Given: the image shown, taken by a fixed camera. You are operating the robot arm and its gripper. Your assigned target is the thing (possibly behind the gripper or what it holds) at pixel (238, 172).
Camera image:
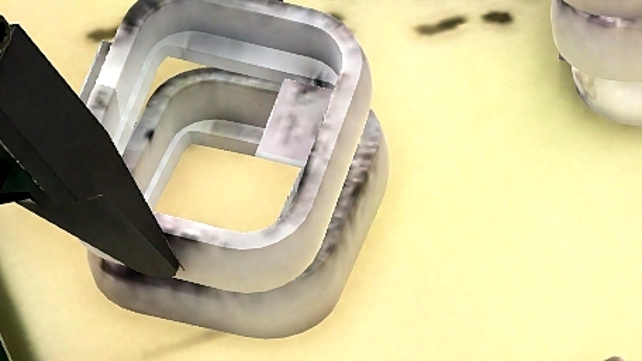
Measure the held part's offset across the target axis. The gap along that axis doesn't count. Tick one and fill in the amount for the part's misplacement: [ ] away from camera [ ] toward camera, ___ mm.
Toward camera, 4 mm
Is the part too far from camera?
No
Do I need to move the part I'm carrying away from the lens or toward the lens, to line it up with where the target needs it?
I need to move it away from the lens.
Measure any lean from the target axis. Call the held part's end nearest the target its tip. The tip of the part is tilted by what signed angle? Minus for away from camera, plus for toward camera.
-13°
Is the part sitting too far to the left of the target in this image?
Yes
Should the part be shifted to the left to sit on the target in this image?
No
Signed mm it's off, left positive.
3 mm
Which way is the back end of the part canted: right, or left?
It's canted left.
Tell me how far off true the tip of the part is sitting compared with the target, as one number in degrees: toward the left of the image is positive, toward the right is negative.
-2°
